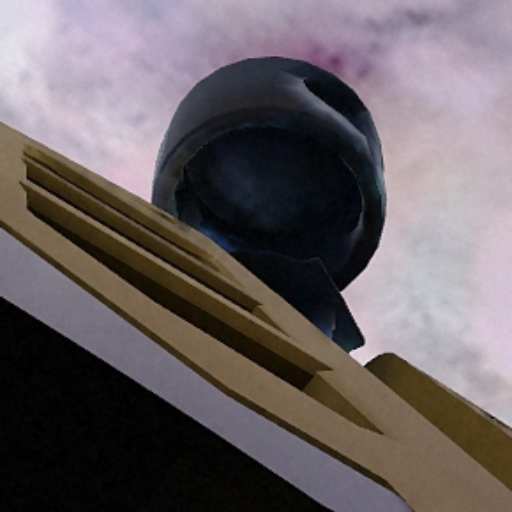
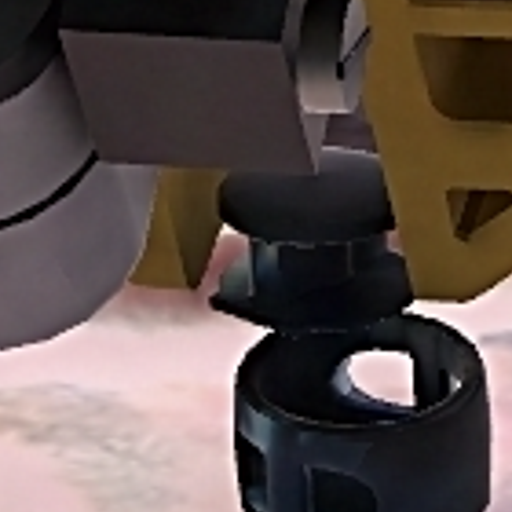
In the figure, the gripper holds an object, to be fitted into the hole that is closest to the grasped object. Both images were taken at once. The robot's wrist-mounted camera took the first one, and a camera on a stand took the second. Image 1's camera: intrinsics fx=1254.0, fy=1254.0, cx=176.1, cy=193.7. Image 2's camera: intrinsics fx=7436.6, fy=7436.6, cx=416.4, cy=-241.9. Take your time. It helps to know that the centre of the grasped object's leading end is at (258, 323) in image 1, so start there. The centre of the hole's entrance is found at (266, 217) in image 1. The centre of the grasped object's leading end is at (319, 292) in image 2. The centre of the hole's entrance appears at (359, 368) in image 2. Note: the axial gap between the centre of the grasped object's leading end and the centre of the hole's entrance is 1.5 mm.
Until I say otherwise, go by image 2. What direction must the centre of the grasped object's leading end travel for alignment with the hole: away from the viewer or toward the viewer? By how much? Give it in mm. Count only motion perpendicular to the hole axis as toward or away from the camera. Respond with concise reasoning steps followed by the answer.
Image 2: leading end at (319, 292), hole at (359, 368)
Image 1: leading end at (258, 323), hole at (266, 217)
Let g be the gap along the axis, d the offset away from image 2's camera, and s the offset to the right in image 2
s ≈ -2.3 mm
In image 2 it looks 5.1 mm out along the axis: 0.86 g + 0.51 d = 5.1
In image 1 it looks 7.5 mm out along the axis: 0.48 g + 0.84 d - 0.25 s = 7.5
Solving: g = 1.6 mm, d = 7.3 mm
Final answer: Toward, 7.3 mm
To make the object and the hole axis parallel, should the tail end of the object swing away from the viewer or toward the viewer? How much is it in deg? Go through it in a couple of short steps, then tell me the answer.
Leading end at (319, 292)
10 mm back along its center line: (315, 150)
If it were straight, that would be at (312, 158)
The difference has a component of 8.8 px away from the viewer
At about 7.59 px/mm, that's 8.8 / 7.59 = 1.2 mm
Its tail end leans asin(1.2 / 10) = 7° that way, so its leading end points toward the viewer
Final answer: Toward, 7 degrees
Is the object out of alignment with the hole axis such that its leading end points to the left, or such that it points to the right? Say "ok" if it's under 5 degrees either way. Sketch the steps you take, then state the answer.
Leading end at (319, 292)
10 mm back along its center line: (315, 150)
If it were straight, that would be at (312, 158)
The difference has a component of 3.6 px to the right
At about 15.51 px/mm, that's 3.6 / 15.51 = 0.2 mm
Its tail end leans asin(0.2 / 10) = 1° that way, so its leading end points to the left
Final answer: ok
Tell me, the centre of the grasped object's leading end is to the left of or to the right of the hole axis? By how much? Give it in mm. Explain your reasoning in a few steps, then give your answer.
Leading end at (319, 292), hole at (359, 368)
Gap along the axis ≈ 1.5 mm
Pushed straight in, it lands at (320, 312)
Its miss has a component of 35.4 px to the left
Scale that way ≈ 15.47 px/mm
Offset = 35.4 / 15.47 = 2.3 mm
Final answer: Left, 2.3 mm
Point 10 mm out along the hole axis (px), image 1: (259, 294)
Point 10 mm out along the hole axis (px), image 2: (352, 233)
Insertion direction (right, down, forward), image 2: [0.04, 0.90, 0.44]
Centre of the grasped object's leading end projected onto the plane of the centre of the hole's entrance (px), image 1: (259, 312)
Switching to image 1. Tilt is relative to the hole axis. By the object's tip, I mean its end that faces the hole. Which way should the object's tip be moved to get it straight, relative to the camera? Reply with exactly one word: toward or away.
away
